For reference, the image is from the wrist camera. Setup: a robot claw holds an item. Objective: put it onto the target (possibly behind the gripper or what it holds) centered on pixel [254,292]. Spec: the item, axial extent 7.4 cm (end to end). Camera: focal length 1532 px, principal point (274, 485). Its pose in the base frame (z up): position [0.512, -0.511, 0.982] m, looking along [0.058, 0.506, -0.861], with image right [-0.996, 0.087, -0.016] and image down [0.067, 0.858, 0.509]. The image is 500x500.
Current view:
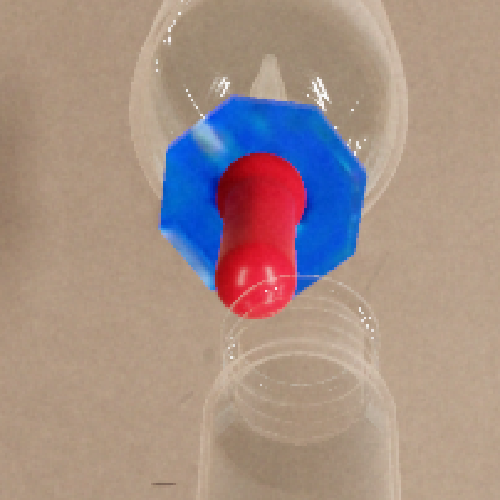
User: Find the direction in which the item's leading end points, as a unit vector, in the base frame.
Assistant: [-0.02, -0.24, -0.97]
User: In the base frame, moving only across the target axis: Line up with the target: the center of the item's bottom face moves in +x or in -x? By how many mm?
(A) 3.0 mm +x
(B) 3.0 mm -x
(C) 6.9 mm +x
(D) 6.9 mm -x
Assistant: C
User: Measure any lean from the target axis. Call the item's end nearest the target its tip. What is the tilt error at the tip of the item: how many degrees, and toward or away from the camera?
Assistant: 14° toward the camera
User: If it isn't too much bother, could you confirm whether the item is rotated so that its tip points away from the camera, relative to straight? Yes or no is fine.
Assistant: No
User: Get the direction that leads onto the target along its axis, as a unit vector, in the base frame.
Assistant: [0.00, 0.00, -1.00]
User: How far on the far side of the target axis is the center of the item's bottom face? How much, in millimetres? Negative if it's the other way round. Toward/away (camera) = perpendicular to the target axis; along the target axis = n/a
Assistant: 1.6
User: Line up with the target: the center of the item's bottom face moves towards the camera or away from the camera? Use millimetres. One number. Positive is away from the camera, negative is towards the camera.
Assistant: -1.6
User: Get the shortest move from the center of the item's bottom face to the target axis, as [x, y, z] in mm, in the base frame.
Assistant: [6.9, -2.4, 0.0]
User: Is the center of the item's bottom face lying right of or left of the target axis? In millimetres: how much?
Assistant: Right, 7.1 mm
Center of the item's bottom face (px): (300, 334)
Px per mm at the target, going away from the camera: 6.0
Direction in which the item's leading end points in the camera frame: [0.02, -0.70, 0.71]
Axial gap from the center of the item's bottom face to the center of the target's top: 11.1 mm
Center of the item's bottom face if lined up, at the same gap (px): (252, 323)
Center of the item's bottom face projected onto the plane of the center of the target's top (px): (300, 303)
